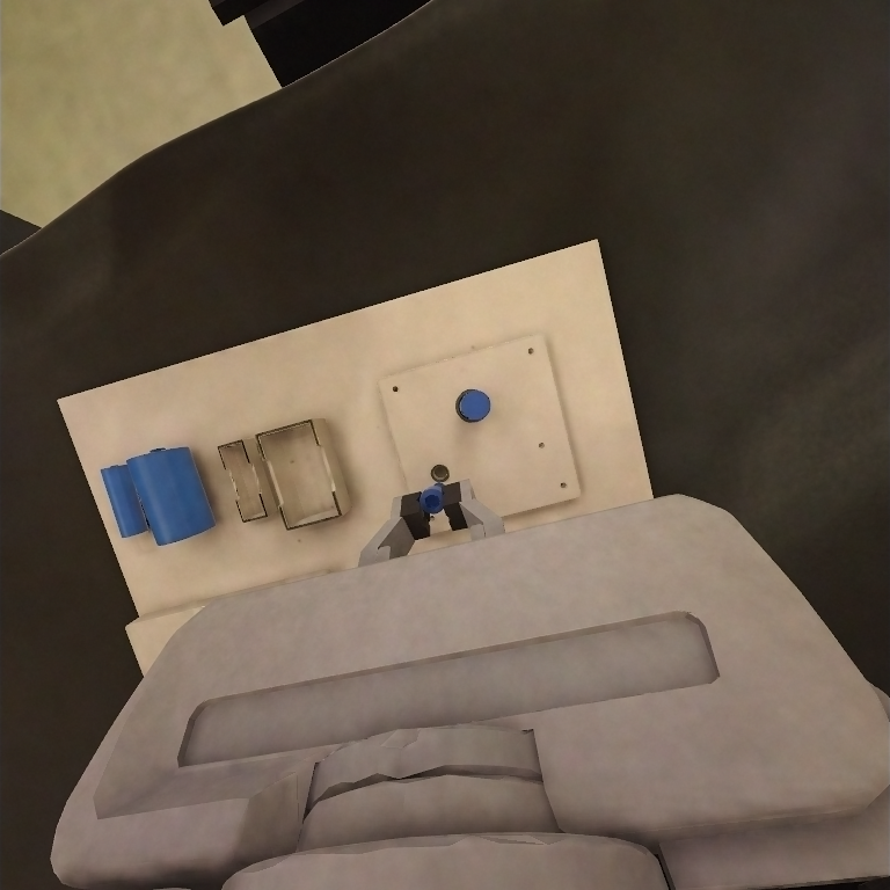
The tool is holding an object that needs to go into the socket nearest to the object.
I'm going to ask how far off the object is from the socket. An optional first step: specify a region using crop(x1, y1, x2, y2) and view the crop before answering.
crop(400, 430, 520, 550)
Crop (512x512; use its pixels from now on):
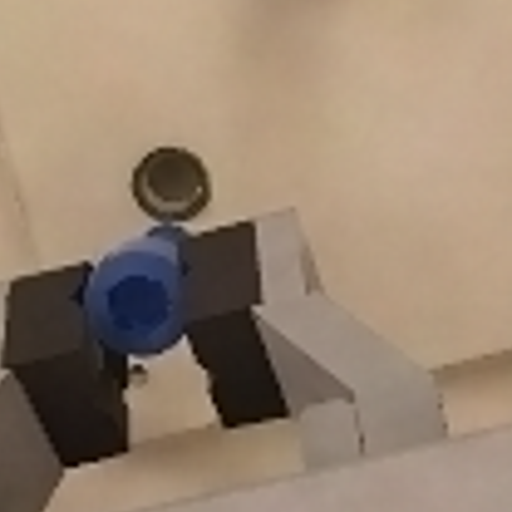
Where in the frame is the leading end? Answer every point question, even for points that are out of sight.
(168, 252)
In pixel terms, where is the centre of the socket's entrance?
(171, 185)
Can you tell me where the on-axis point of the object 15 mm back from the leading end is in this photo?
(152, 278)
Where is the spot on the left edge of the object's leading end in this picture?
(137, 251)
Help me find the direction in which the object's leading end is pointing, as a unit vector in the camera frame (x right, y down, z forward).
[0.11, -0.08, 0.99]
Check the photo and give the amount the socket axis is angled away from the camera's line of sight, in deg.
11
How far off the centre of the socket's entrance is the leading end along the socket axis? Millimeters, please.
Hard to tell from nearly end-on: probably 26 to 50 mm. A look from the side would help.
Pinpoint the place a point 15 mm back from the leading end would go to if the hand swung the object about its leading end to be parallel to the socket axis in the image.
(161, 281)
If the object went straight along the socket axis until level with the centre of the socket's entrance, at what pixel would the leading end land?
(178, 204)
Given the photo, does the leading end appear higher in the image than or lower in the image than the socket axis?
Lower
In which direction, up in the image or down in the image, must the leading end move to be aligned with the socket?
Up
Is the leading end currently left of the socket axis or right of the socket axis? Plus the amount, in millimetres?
1.1 mm right
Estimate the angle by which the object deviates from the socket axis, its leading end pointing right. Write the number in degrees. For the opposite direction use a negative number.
4
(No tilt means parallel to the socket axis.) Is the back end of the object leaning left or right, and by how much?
Left, 4°
